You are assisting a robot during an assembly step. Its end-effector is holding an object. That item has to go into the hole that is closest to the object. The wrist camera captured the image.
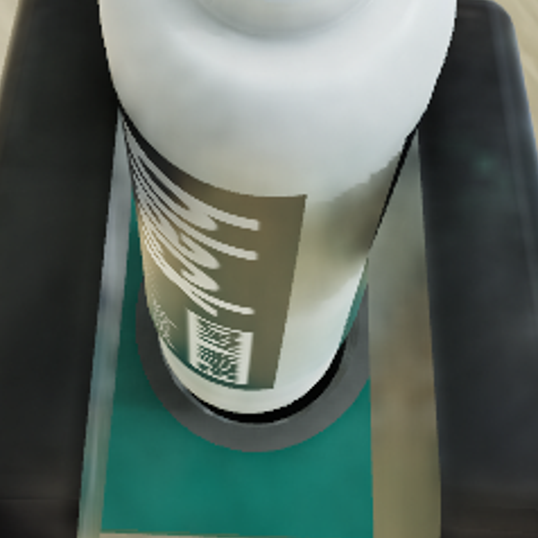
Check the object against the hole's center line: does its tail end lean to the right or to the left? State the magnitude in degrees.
1.0 deg right

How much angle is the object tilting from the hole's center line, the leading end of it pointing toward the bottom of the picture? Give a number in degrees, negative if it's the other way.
+6.8

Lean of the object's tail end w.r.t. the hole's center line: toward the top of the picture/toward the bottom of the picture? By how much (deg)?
6.8 deg up

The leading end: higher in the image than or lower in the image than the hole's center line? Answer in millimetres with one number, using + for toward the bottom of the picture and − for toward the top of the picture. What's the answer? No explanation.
-0.2
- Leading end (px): [250, 314]
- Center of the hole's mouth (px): [258, 317]
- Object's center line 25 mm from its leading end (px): [255, 261]

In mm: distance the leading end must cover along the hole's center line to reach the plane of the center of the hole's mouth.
Hard to tell from nearly end-on: probably 0 to 7 mm. A side view would settle it.
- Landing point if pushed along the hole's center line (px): [250, 315]
